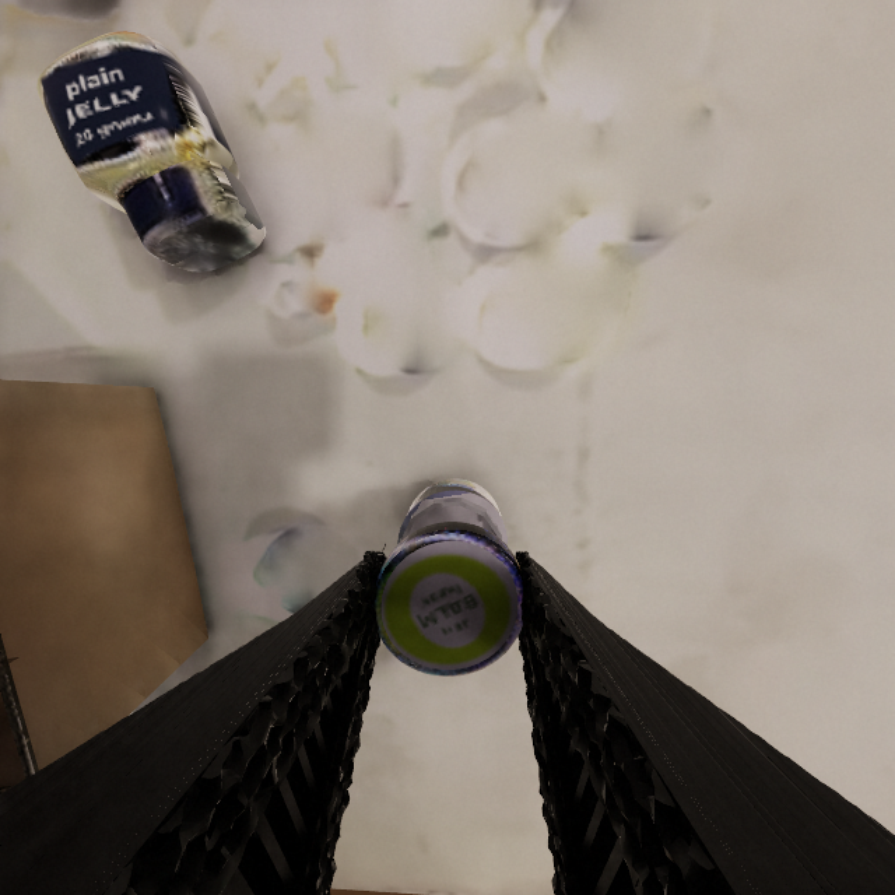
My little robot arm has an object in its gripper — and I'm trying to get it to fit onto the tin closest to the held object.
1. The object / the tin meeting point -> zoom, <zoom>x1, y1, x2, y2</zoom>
<zoom>330, 470, 560, 700</zoom>
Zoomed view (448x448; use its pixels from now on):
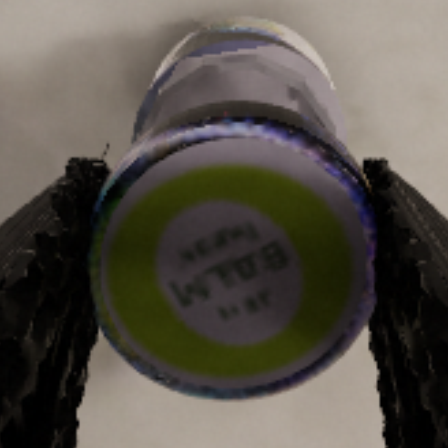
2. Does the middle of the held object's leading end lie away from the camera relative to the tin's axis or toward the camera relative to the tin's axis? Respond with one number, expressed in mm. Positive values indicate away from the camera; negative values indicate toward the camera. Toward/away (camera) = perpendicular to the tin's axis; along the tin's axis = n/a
2.5
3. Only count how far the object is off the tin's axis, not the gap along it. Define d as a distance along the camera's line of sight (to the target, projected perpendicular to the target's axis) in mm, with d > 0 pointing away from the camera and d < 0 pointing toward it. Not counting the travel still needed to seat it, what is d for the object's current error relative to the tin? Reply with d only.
2.5
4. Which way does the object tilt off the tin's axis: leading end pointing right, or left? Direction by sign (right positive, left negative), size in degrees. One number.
0
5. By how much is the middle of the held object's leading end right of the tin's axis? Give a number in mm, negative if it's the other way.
-0.1
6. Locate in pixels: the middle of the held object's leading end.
(233, 238)
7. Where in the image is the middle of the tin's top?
(237, 158)
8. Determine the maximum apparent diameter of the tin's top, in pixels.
202
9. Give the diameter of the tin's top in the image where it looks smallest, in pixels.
186
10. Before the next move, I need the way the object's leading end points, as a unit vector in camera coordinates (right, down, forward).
[0.03, -0.12, 0.99]
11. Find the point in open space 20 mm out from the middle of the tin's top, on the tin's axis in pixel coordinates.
(234, 223)
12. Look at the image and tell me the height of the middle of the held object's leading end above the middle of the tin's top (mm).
19.7
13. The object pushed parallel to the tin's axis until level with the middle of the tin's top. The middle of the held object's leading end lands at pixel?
(236, 171)
